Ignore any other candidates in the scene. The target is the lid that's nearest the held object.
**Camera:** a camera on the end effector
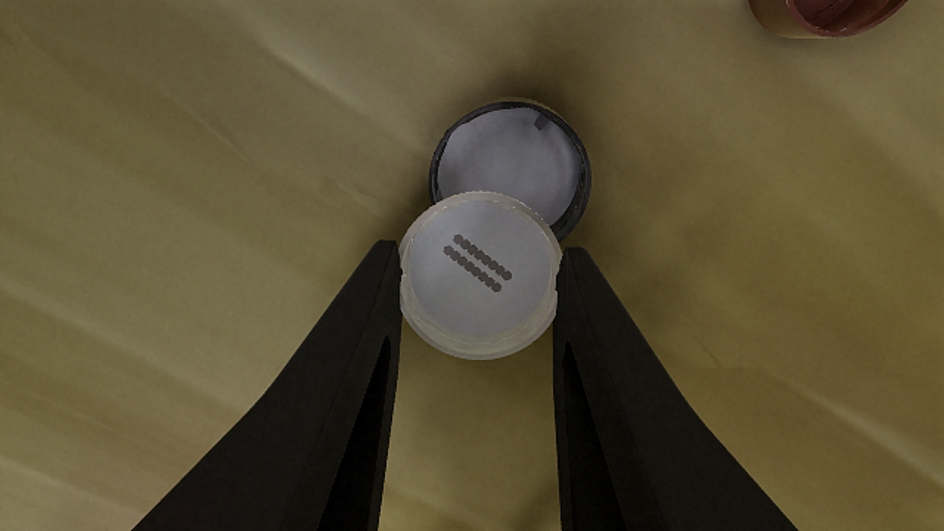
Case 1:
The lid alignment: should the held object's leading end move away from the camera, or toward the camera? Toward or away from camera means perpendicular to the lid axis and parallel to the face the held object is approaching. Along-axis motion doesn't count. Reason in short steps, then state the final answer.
Leading end at x=479, y=267, lid at x=509, y=187
Gap along the axis ≈ 36.7 mm
Pushed straight in, it lands at x=483, y=207
Its miss has a component of 19.2 px away from the camera
Scale that way ≈ 3.58 px/mm
Offset = 19.2 / 3.58 = 5.4 mm
Answer: Toward

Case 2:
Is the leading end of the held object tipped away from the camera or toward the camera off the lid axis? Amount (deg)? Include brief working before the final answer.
If it were straight, the held object would be seen about 26° from end-on
It's seen about 12° from end-on
Its tail end leans 26 - 12 = 14° toward the camera, so its leading end points away from the camera
Answer: Away, 14°

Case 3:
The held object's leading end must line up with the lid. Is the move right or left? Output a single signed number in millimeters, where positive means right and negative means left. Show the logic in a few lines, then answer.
Leading end at x=479, y=267, lid at x=509, y=187
Gap along the axis ≈ 36.7 mm
Pushed straight in, it lands at x=483, y=207
Its miss has a component of 25.8 px left
Scale that way ≈ 3.72 px/mm
Offset = 25.8 / 3.72 = 6.9 mm
Answer: 6.9

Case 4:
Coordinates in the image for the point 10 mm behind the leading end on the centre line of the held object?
x=479, y=278

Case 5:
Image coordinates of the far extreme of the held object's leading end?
x=481, y=338

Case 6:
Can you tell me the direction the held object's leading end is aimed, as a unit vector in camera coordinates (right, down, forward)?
[0.02, -0.20, 0.98]

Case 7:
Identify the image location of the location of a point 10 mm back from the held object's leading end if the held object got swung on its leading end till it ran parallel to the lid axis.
x=477, y=291
